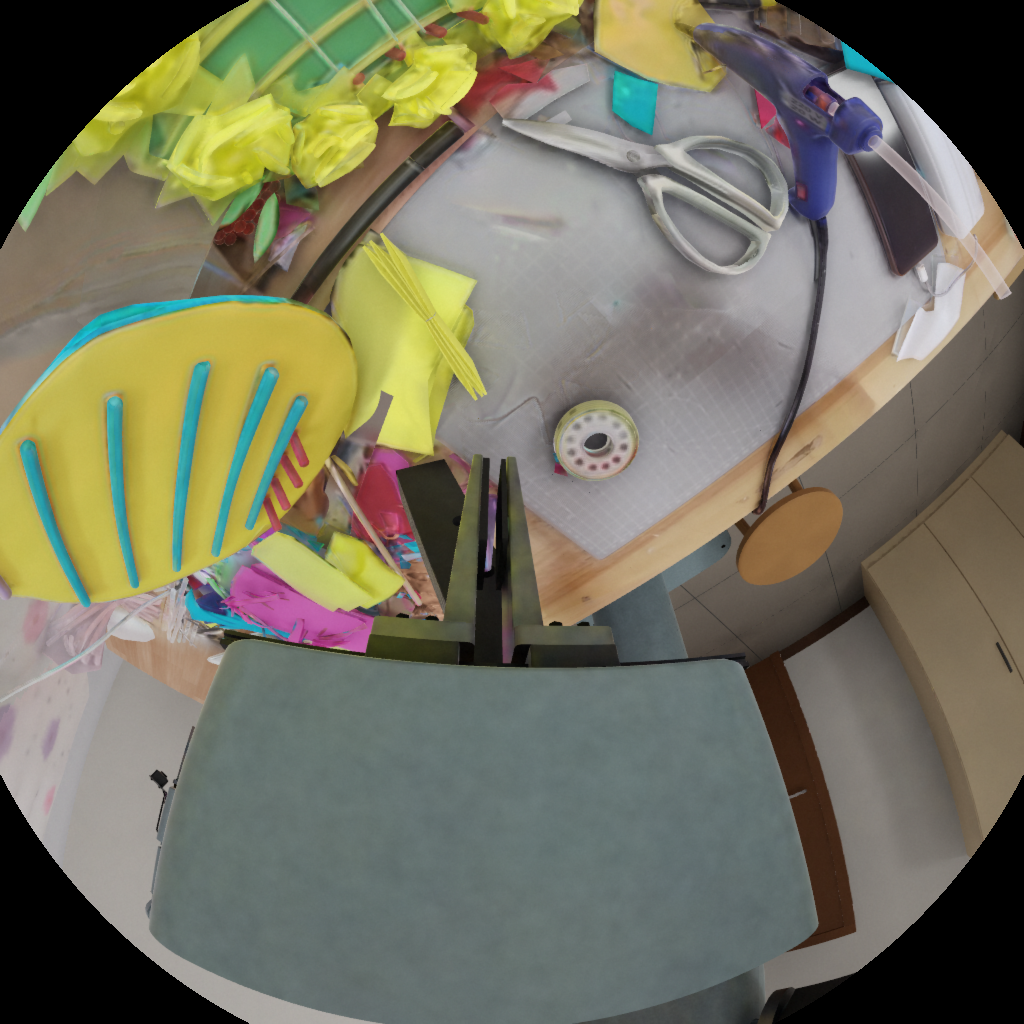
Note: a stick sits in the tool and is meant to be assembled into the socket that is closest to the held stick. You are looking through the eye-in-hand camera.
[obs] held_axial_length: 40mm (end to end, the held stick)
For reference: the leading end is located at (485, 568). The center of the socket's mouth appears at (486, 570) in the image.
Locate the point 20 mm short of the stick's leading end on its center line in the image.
(488, 534)
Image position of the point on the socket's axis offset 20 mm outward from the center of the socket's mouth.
(485, 543)
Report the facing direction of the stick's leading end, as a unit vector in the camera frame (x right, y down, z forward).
[-0.10, 0.89, 0.45]
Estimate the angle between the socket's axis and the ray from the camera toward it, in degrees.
41
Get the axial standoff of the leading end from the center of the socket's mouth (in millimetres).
3.4
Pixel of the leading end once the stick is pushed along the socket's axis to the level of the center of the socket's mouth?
(485, 573)
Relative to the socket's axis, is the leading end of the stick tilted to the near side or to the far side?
near side
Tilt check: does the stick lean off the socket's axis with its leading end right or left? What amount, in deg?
5 degrees left
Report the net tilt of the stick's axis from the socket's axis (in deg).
15
